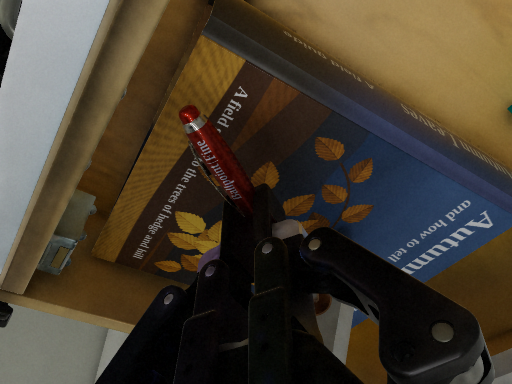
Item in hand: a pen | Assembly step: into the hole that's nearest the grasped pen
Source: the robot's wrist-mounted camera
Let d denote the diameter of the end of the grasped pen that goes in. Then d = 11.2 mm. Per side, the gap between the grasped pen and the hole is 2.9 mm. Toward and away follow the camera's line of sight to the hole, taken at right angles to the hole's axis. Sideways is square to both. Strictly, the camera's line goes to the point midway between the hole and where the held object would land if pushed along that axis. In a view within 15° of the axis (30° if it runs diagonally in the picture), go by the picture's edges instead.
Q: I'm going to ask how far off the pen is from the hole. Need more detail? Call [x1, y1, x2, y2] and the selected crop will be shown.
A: [260, 240, 360, 340]
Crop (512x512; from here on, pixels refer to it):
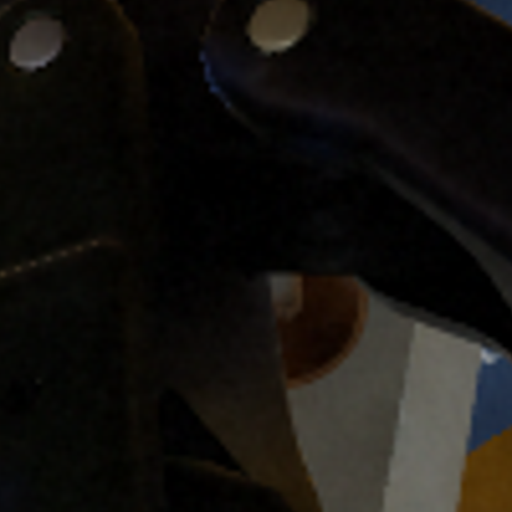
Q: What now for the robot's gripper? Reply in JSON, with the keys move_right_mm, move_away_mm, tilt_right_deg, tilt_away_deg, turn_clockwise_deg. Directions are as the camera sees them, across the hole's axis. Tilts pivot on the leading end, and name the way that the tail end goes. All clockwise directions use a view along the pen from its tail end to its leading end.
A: {"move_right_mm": -0.3, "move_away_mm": 1.8, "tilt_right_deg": 1, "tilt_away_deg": -6, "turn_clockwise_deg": 0}
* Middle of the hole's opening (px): [287, 310]
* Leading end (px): [287, 306]
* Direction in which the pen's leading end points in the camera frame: [0.46, 0.70, 0.54]
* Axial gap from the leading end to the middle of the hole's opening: 3.5 mm
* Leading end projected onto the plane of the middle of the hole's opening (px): [297, 320]
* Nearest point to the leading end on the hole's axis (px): [277, 296]
